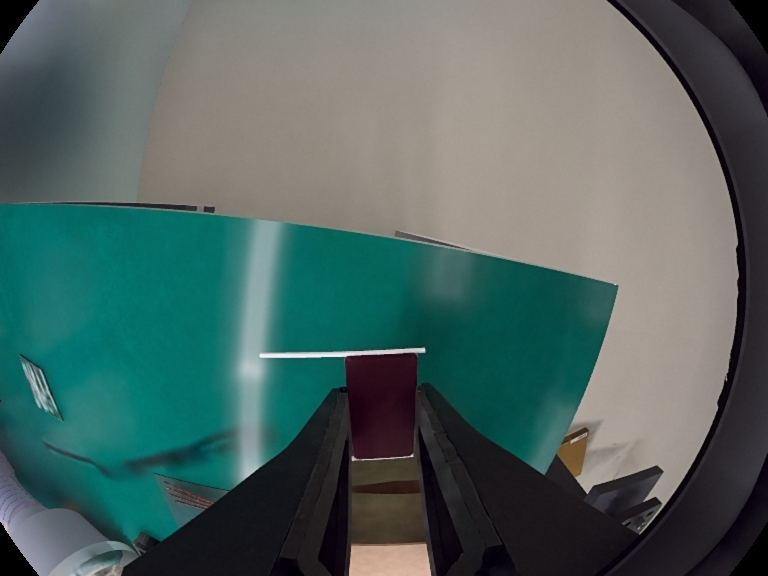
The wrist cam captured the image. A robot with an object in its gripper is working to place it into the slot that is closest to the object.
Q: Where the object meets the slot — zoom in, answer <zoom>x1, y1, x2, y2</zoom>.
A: <zoom>270, 236, 610, 576</zoom>
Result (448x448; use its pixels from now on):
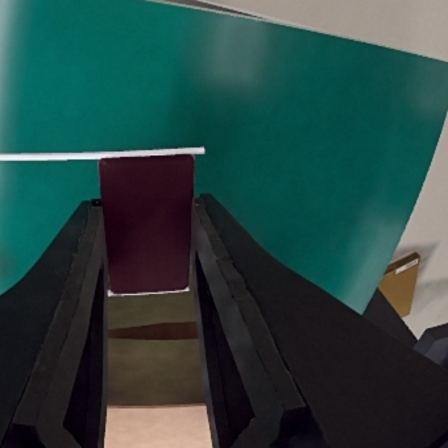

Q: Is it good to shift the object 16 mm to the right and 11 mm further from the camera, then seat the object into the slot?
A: Not yet. Tilt the object's back end 4 deg to the right, pivoting on its leading end. Then make that move, and slide it straight in.
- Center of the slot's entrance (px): (160, 331)
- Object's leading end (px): (107, 294)
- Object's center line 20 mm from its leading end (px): (101, 237)
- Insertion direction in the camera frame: [-0.04, 0.98, 0.21]
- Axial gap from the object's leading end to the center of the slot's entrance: 28 mm
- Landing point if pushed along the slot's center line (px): (108, 353)
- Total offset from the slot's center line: 20 mm
